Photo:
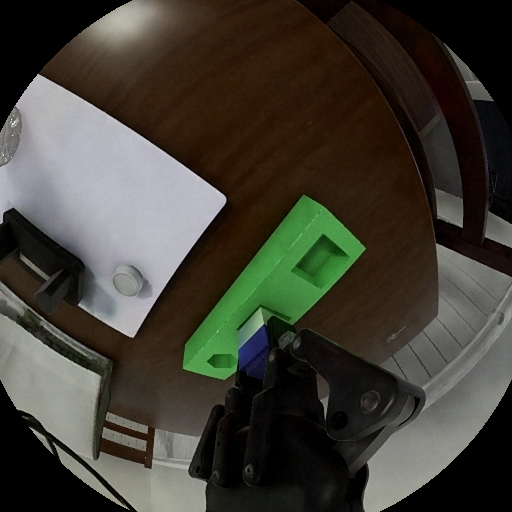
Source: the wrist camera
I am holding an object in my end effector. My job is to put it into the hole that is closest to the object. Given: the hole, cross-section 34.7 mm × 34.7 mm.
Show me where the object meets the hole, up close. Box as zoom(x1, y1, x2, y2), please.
zoom(220, 280, 320, 380)
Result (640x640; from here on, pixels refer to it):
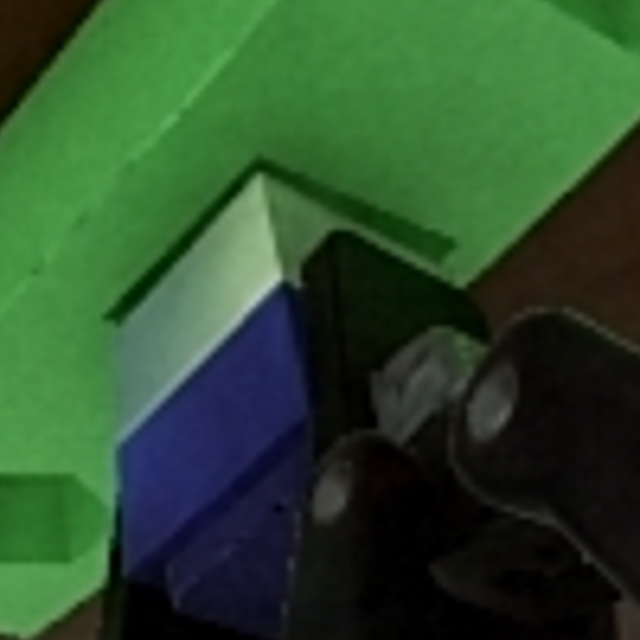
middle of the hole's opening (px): [282, 283]
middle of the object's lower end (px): [282, 305]
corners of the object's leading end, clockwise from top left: [258, 169], [453, 270], [302, 417], [110, 334]
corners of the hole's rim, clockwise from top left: [257, 155], [461, 242], [302, 386], [100, 318]
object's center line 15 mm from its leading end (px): [299, 387]
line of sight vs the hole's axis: 50°
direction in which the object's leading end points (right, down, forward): [-0.10, -0.36, 0.93]
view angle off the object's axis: 43°
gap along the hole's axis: 5.4 mm
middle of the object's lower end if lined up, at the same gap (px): [289, 314]
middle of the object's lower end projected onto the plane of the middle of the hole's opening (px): [275, 274]
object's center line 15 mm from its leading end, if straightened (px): [303, 397]

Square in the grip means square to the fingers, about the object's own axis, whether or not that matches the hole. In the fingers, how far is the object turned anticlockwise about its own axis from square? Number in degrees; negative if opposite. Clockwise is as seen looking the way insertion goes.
-2

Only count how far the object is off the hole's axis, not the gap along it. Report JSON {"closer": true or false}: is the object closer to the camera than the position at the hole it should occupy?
{"closer": true}

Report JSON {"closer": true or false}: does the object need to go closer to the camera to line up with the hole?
{"closer": false}

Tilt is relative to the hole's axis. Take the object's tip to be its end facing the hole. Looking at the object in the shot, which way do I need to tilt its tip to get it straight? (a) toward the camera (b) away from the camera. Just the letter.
a

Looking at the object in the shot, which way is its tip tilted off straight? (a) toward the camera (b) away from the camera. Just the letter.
b
